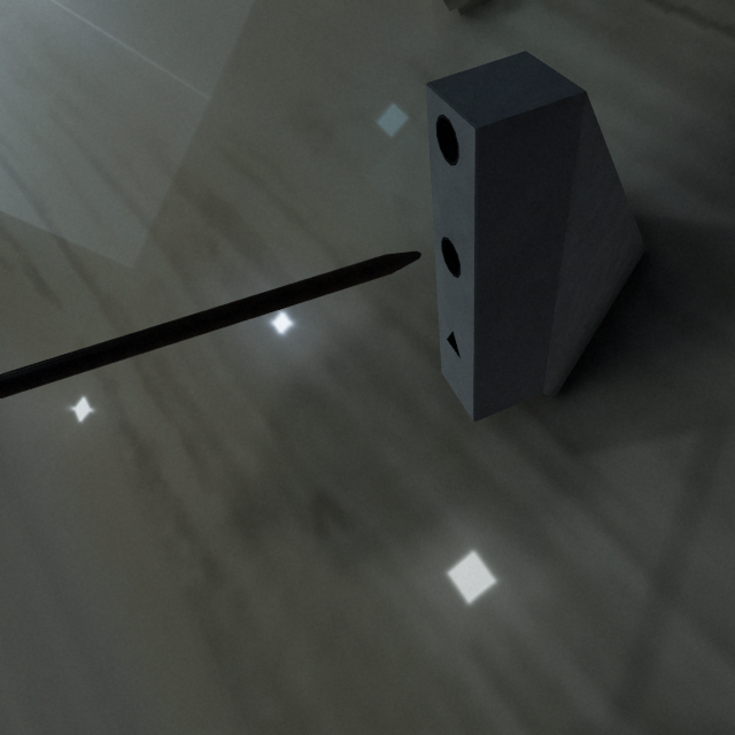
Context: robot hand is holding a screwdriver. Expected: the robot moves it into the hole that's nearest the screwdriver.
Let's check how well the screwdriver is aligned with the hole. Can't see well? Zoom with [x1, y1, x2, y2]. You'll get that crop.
[260, 160, 490, 390]
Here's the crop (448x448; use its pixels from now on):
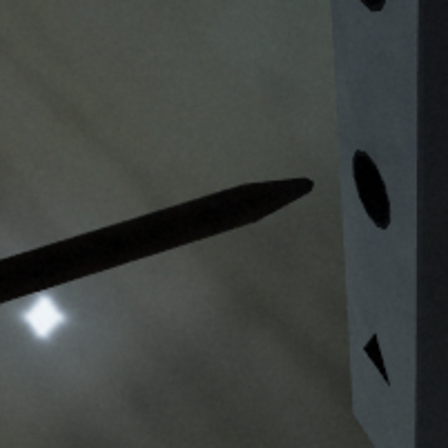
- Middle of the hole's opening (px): (371, 189)
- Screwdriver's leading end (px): (314, 182)
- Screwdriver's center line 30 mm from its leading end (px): (90, 253)
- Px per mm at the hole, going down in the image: 8.0
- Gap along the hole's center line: 6.5 mm
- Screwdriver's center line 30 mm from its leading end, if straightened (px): (92, 264)
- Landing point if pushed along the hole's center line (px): (361, 165)
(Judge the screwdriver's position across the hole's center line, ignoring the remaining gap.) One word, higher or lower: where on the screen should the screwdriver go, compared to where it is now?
lower
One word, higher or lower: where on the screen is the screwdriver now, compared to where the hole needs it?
higher
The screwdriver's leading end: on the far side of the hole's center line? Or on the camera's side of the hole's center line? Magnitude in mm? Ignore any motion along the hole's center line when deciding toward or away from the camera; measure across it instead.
Far side, 0.5 mm
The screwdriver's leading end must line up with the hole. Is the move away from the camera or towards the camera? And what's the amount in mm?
Towards, 0.5 mm
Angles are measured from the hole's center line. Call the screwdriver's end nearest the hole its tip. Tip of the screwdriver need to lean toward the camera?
Yes
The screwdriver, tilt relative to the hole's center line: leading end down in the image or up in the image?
Down
